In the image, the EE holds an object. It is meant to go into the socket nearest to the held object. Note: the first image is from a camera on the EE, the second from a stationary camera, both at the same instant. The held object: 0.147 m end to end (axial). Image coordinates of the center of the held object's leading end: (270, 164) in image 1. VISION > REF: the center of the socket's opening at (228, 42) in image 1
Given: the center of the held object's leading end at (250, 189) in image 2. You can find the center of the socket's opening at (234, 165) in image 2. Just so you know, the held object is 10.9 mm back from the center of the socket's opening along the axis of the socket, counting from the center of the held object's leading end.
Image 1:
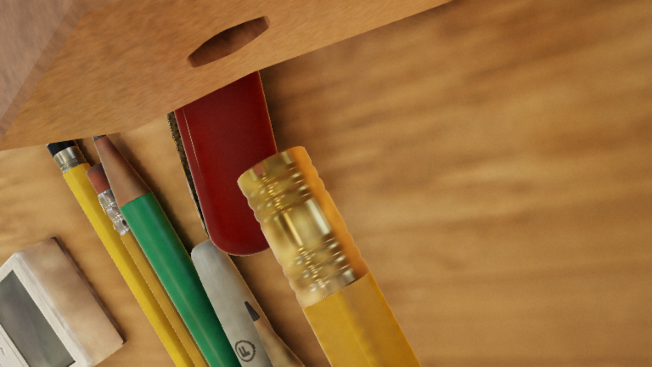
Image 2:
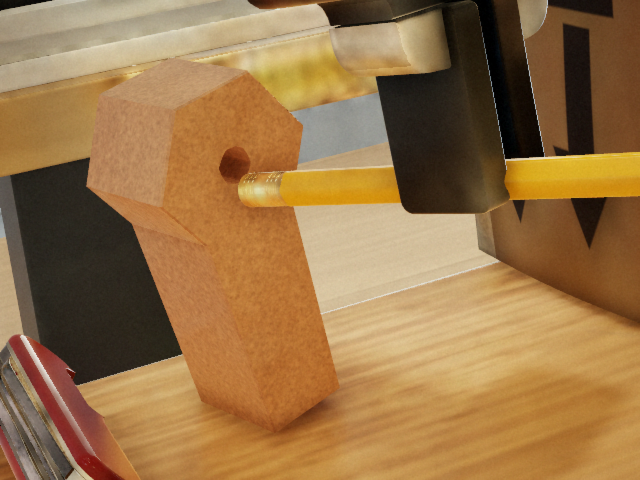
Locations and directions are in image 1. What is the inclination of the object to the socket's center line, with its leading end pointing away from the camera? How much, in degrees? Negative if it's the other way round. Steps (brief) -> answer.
Leading end at (270, 164)
10 mm back along its center line: (319, 257)
If it were straight, that would be at (320, 254)
The difference has a component of 3.4 px towards the camera
At about 1.83 px/mm, that's 3.4 / 1.83 = 1.9 mm
Its rear end leans asin(1.9 / 10) = 11° that way, so its leading end points away from the camera
So: 11
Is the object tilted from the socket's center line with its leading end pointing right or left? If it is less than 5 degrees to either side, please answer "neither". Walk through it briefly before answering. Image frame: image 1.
Leading end at (270, 164)
10 mm back along its center line: (319, 257)
If it were straight, that would be at (320, 254)
The difference has a component of 1.7 px left
At about 10.47 px/mm, that's 1.7 / 10.47 = 0.2 mm
Its rear end leans asin(0.2 / 10) = 1° that way, so its leading end points right
So: neither
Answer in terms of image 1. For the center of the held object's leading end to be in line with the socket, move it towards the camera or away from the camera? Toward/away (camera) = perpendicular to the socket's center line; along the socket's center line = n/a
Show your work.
Image 1: leading end at (270, 164), socket at (228, 42)
Image 2: leading end at (250, 189), socket at (234, 165)
Let g be the gap along the axis, d the offset away from image 1's camera, and s the offset to the right in image 1
s ≈ -2.1 mm
In image 1 it looks 11.7 mm out along the axis: 0.97 g + 0.23 d = 11.7
In image 2 it looks 4.2 mm across the axis (down is positive): 0.98 d + 0.19 s = 4.2
Solving: g = 10.9 mm, d = 4.7 mm
So: towards
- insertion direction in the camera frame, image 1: [-0.48, -0.88, -0.06]
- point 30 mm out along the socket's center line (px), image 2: (322, 186)
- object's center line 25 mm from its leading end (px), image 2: (332, 186)
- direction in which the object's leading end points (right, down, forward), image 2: [-0.69, 0.00, 0.73]
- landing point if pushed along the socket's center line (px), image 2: (220, 181)
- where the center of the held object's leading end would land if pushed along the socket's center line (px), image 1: (214, 63)
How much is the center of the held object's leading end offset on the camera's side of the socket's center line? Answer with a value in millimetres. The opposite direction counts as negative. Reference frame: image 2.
2.9
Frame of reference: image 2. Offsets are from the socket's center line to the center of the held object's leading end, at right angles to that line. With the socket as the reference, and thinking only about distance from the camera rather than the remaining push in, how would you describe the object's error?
Closer to the camera than the target
